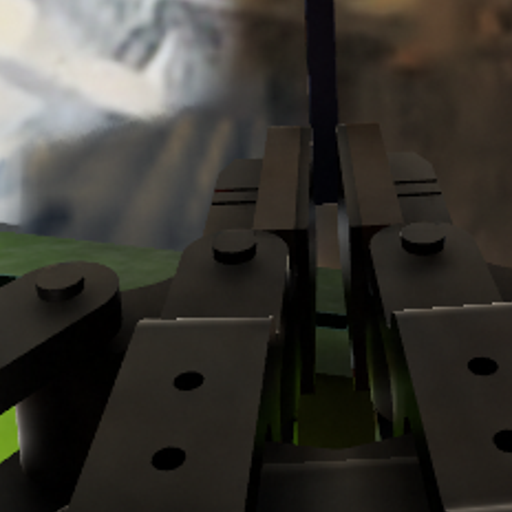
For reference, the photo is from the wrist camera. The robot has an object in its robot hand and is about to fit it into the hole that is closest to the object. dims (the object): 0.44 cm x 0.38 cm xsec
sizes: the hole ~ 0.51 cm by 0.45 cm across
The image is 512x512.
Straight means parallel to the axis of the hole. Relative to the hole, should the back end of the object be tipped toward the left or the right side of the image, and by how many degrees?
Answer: Toward the right side, 6 degrees
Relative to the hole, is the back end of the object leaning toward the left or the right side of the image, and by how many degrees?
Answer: Toward the left side, 6 degrees
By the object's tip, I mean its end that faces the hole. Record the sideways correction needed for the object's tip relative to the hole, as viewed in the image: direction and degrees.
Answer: Left, 6°
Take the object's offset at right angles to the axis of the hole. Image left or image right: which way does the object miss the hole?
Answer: Image left
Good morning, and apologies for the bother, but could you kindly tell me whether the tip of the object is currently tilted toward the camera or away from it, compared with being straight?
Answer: Toward
